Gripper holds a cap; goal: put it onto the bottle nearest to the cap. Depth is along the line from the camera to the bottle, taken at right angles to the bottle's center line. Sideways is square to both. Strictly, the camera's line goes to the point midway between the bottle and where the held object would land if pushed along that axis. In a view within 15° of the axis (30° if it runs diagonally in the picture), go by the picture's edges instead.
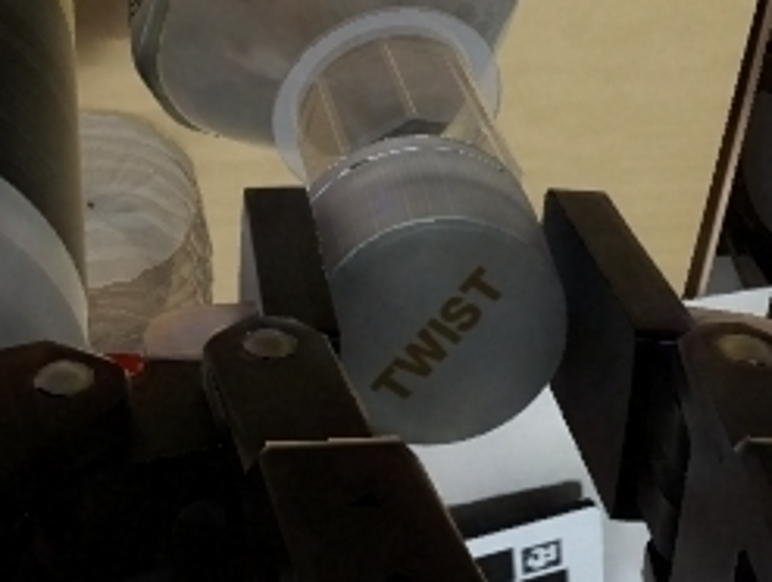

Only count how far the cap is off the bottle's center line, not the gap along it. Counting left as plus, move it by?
-4 mm
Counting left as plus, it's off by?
4 mm
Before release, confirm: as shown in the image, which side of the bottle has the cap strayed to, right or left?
Left
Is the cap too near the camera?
No
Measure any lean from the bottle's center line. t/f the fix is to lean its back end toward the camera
false
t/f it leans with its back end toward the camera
true
